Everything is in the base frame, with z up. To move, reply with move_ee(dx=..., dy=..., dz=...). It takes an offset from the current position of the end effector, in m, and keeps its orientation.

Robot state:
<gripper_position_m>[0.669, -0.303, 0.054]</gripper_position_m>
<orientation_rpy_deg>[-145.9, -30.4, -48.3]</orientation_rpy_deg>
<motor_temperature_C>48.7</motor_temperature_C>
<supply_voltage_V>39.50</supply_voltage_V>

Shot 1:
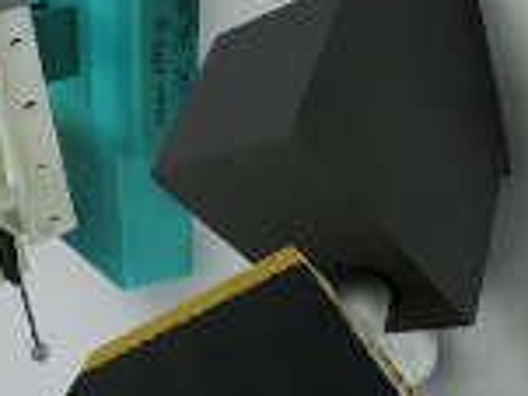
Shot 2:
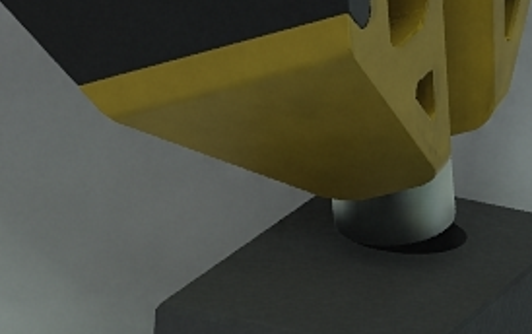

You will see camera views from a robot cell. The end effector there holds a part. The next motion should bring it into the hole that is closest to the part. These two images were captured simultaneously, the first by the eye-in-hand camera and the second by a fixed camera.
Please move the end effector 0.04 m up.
move_ee(dx=0.000, dy=0.000, dz=0.040)
